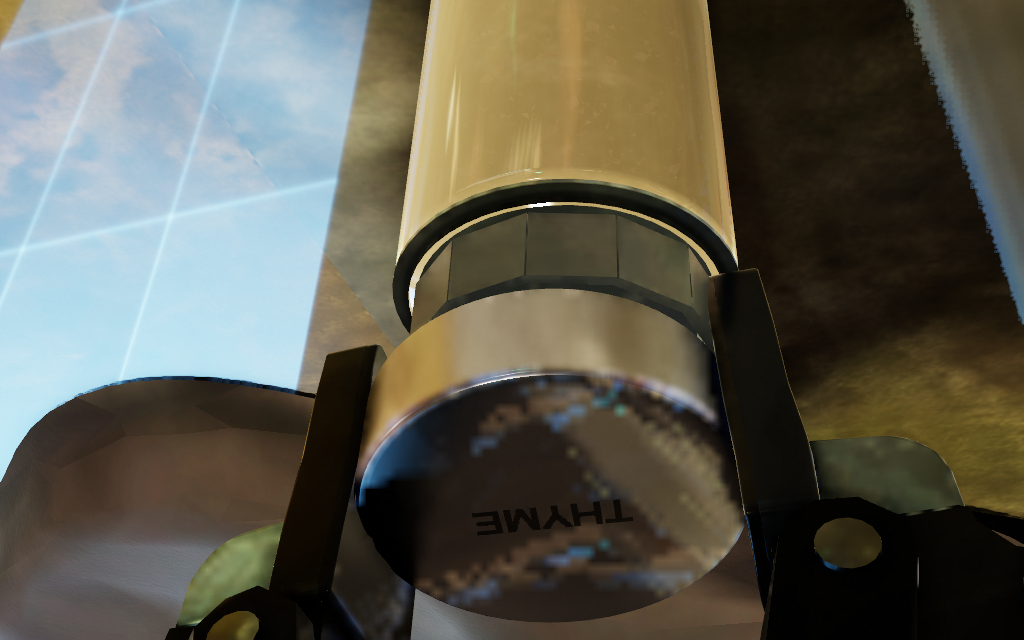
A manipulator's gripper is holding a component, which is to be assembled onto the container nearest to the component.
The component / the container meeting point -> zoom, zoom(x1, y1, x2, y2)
zoom(410, 110, 940, 640)
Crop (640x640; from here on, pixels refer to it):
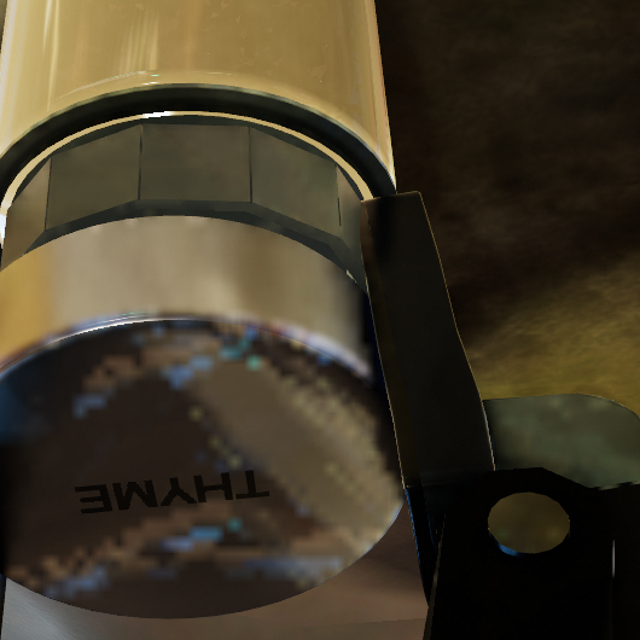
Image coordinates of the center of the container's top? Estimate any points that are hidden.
(186, 315)
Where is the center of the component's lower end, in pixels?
(169, 386)
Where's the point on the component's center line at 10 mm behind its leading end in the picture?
(171, 466)
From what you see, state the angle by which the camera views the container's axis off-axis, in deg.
57°
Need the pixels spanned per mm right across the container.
10.1
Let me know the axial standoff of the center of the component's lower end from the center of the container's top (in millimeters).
6 mm
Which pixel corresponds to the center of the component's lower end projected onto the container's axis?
(186, 369)
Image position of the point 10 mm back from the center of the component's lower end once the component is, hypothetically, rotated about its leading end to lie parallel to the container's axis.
(167, 479)
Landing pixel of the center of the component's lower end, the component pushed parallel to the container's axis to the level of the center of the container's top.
(170, 332)
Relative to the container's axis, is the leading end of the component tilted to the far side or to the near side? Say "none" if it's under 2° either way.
far side
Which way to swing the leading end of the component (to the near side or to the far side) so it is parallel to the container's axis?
near side
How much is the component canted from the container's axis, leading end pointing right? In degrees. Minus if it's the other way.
-2
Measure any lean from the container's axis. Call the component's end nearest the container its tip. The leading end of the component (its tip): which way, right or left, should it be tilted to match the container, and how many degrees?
Right, 2°
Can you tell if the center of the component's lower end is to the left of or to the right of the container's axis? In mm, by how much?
left, 2 mm
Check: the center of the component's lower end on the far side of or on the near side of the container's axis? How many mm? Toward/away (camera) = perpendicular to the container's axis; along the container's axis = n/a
far side, 3 mm
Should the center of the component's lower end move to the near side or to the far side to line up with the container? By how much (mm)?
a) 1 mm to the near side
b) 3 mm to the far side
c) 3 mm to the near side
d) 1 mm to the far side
c
